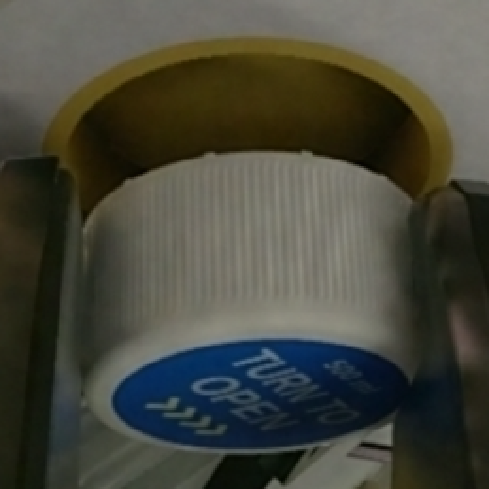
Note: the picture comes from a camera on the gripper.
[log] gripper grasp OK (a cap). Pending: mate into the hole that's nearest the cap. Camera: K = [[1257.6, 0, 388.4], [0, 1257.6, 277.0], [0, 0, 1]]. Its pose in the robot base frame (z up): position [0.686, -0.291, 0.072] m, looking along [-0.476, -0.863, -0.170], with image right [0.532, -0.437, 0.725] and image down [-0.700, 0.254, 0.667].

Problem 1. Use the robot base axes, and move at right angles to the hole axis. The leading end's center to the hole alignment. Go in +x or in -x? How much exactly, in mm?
+x, 5.0 mm
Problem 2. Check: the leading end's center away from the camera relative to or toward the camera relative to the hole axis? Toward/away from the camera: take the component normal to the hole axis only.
Away
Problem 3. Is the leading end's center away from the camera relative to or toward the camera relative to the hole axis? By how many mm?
Away, 6.3 mm
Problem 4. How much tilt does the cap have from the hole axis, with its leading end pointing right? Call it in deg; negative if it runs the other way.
0
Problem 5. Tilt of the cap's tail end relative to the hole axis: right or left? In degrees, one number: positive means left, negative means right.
0
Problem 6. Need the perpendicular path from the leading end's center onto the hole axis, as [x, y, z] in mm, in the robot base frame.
[5.0, 3.7, -1.0]
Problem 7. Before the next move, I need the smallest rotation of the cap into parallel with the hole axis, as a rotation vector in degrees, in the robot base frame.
[-2, 1, -2]
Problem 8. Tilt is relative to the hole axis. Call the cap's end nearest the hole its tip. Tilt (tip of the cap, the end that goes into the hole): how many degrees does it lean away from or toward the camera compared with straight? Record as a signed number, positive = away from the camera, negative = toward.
-3°
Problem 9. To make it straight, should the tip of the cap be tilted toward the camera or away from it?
The tip should be tilted 3° away from the camera.
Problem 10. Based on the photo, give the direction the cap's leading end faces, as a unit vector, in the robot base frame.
[0.36, -0.58, -0.73]
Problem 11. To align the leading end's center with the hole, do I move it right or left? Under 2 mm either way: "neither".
neither
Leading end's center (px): [255, 240]
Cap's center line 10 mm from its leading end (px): [259, 342]
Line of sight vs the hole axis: 55 degrees
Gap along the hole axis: 3.0 mm
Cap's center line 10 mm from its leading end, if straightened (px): [258, 339]
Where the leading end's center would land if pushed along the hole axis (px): [254, 212]
